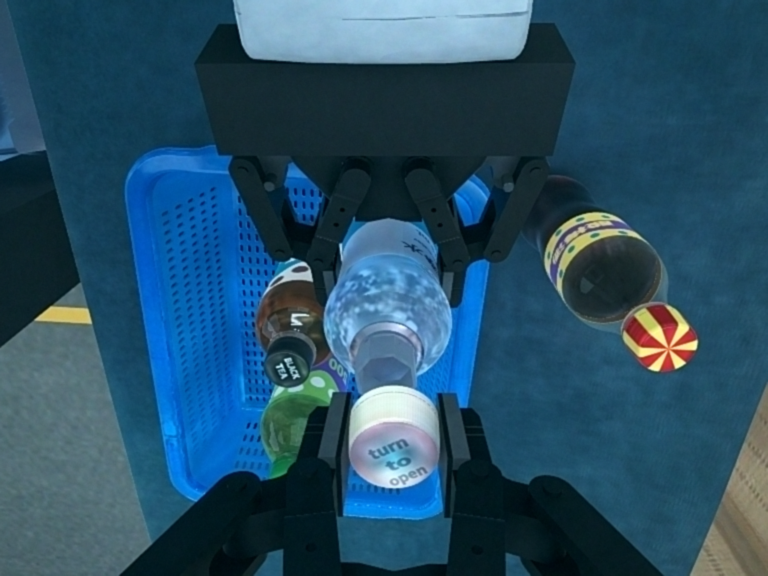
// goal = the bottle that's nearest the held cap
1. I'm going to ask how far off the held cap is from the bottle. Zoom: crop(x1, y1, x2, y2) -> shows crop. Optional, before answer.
crop(300, 300, 490, 490)
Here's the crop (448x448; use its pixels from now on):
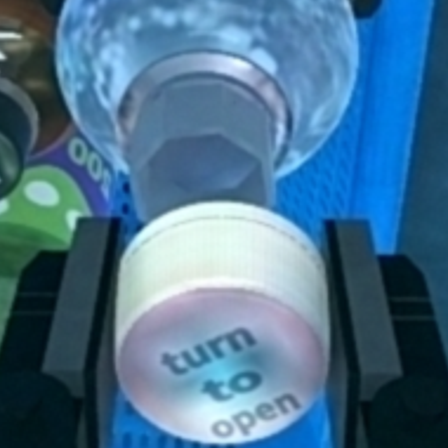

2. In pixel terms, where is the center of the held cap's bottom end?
[222, 287]

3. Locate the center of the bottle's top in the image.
[202, 187]

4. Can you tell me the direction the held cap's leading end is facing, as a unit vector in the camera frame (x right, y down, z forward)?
[0.02, -0.44, 0.90]

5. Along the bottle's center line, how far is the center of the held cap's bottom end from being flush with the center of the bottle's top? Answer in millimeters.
29.1 mm

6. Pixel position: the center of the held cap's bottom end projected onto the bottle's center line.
[199, 305]

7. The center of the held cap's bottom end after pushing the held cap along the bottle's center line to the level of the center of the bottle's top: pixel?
[222, 171]

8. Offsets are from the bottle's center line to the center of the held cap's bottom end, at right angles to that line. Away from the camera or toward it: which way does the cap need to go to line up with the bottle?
away

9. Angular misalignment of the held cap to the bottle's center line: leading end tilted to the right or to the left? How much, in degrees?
0 deg

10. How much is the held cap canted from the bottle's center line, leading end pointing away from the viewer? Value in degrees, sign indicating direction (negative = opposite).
0
